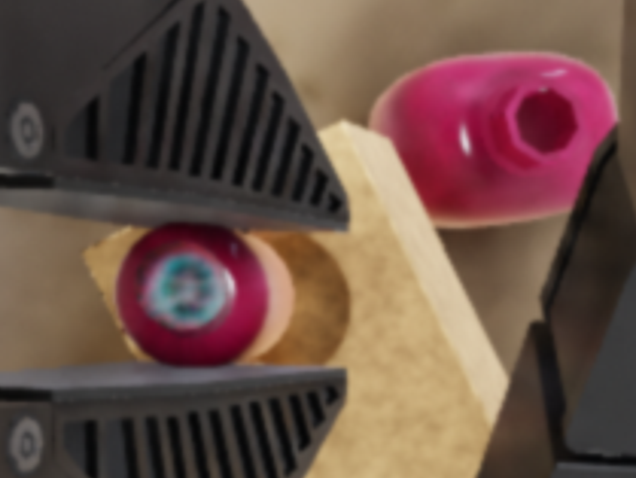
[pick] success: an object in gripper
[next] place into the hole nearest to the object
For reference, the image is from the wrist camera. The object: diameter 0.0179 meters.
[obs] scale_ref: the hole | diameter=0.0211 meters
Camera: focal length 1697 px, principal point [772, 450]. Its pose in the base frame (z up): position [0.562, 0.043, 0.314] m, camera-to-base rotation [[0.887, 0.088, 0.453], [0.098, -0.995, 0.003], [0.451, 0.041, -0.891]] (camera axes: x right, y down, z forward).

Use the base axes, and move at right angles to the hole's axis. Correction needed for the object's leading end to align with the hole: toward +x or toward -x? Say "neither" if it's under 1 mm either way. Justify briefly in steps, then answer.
Move toward the bottom of the picture ≈ 1.0 mm, along [0.09, -0.99, -0.04]
Move away from the viewer ≈ -5.0 mm, along [-0.88, -0.06, -0.48]
x: 1.0 × 0.09 + -5.0 × -0.88 = 4.5 mm
Final answer: +x
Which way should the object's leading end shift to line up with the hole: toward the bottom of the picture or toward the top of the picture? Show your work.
Leading end at [225, 296], hole at [275, 305]
Gap along the axis ≈ 5.4 mm
Pushed straight in, it lands at [239, 297]
Its miss has a component of 7.2 px toward the top of the picture
Scale that way ≈ 7.24 px/mm
Offset = 7.2 / 7.24 = 1.0 mm
Final answer: Down
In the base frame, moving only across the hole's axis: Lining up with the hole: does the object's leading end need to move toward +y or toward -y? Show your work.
Move toward the bottom of the picture ≈ 1.0 mm, along [0.09, -0.99, -0.04]
Move away from the viewer ≈ -5.0 mm, along [-0.88, -0.06, -0.48]
y: 1.0 × -0.99 + -5.0 × -0.06 = -0.7 mm
Final answer: -y
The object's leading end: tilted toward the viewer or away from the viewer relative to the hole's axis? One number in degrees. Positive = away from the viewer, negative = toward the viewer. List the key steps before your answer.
If it were straight, the object would be seen about 20° from end-on
It's seen about 6° from end-on
Its back end leans 20 - 6 = 14° toward the viewer, so its leading end points away from the viewer
Final answer: 14
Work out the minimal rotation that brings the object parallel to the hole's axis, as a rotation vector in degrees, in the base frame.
[1, -13, -1]
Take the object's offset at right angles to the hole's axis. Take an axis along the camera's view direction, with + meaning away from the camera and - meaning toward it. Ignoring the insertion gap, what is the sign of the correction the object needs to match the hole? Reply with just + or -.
-
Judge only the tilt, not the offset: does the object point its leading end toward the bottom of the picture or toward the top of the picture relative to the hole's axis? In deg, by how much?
0°
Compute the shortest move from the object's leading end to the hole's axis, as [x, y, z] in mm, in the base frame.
[4.5, -0.7, 2.4]
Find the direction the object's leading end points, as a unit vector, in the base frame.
[0.26, 0.07, -0.96]
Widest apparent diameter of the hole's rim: 155 px
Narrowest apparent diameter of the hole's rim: 150 px
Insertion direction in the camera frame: [0.03, -0.08, 1.00]
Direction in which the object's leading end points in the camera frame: [-0.20, -0.08, 0.98]
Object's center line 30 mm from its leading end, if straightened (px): [135, 293]
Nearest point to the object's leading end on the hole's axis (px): [262, 305]
